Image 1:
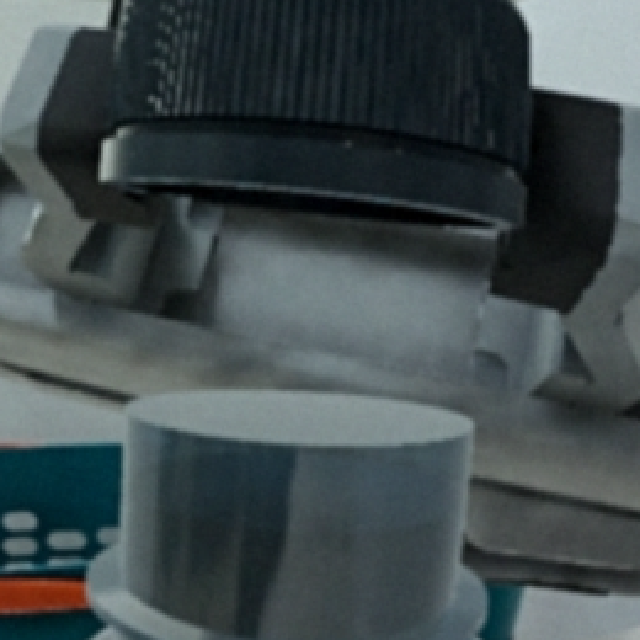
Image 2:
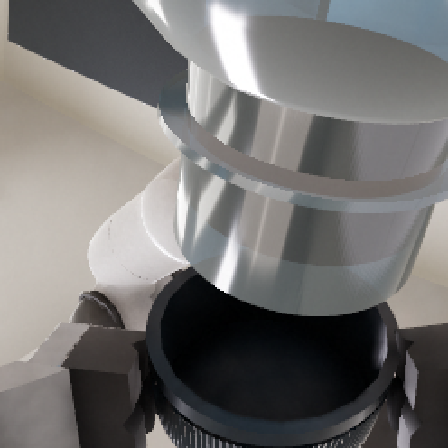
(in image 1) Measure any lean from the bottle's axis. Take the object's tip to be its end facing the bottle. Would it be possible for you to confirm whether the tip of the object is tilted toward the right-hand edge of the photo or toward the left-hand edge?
It is tilted toward the left-hand edge.

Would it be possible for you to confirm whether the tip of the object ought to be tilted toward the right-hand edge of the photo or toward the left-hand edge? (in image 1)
It ought to be tilted toward the right-hand edge.

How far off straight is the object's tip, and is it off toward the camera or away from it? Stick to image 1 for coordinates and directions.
4°, away from the camera
